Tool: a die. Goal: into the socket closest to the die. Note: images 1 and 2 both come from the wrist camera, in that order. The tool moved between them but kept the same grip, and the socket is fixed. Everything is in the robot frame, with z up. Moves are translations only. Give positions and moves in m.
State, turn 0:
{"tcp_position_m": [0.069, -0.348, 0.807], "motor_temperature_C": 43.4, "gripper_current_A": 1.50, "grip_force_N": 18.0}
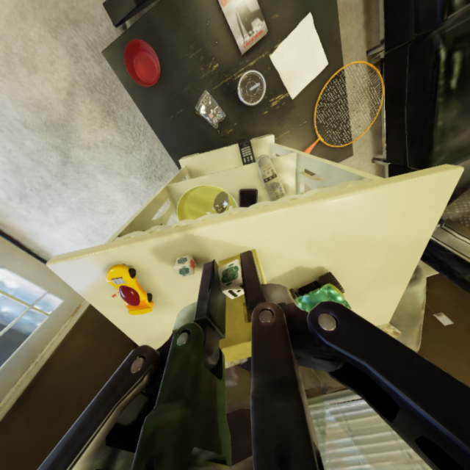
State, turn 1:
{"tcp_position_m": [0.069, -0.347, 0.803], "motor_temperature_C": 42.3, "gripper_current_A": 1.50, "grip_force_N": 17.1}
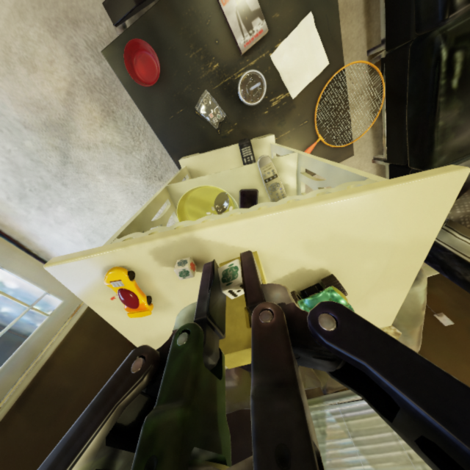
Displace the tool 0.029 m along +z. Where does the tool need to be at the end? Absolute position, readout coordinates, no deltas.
[0.069, -0.347, 0.832]
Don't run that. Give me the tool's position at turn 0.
[0.069, -0.348, 0.807]
